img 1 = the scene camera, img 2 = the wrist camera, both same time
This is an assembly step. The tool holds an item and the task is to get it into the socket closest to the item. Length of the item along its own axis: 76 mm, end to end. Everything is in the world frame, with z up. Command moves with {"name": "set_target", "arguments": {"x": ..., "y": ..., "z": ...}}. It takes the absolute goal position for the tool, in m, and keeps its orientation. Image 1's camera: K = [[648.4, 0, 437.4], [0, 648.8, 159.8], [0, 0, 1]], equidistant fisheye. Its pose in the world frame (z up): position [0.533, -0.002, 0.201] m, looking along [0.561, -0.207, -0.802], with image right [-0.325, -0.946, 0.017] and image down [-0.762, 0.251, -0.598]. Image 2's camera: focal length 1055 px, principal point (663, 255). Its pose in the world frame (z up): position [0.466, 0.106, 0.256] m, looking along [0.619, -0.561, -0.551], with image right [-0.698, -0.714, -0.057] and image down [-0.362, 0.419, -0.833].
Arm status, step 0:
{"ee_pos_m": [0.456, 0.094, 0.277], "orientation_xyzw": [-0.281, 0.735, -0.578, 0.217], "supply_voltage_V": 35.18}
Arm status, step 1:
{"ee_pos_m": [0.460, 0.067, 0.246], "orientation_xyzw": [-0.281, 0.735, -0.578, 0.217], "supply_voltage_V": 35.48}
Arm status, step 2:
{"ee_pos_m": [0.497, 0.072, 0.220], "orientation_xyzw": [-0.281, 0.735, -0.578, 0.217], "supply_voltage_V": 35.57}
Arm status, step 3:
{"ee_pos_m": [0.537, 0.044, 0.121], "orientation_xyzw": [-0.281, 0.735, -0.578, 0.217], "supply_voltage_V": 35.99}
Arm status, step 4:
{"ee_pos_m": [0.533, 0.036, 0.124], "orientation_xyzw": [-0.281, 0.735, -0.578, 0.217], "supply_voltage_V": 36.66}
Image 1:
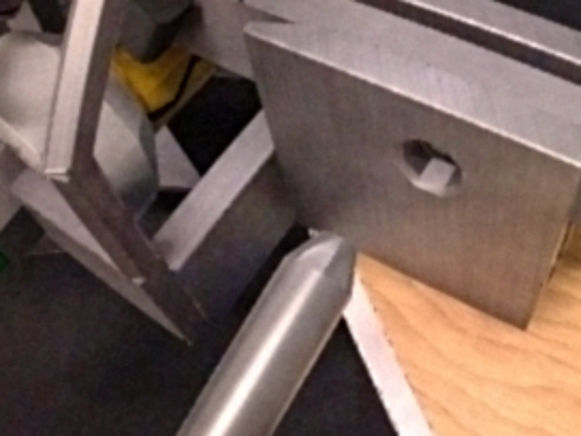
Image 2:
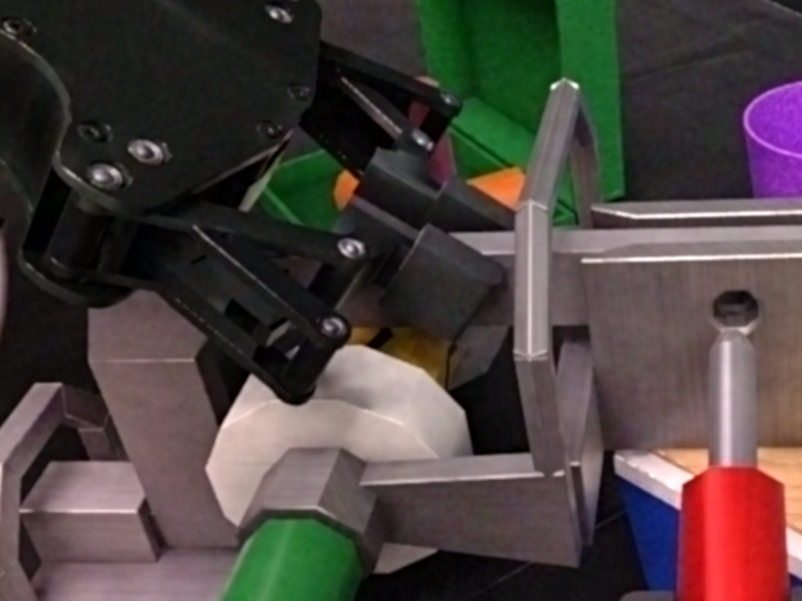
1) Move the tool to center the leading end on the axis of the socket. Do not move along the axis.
{"name": "set_target", "arguments": {"x": 0.532, "y": 0.035, "z": 0.115}}
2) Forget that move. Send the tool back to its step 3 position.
{"name": "set_target", "arguments": {"x": 0.537, "y": 0.044, "z": 0.121}}
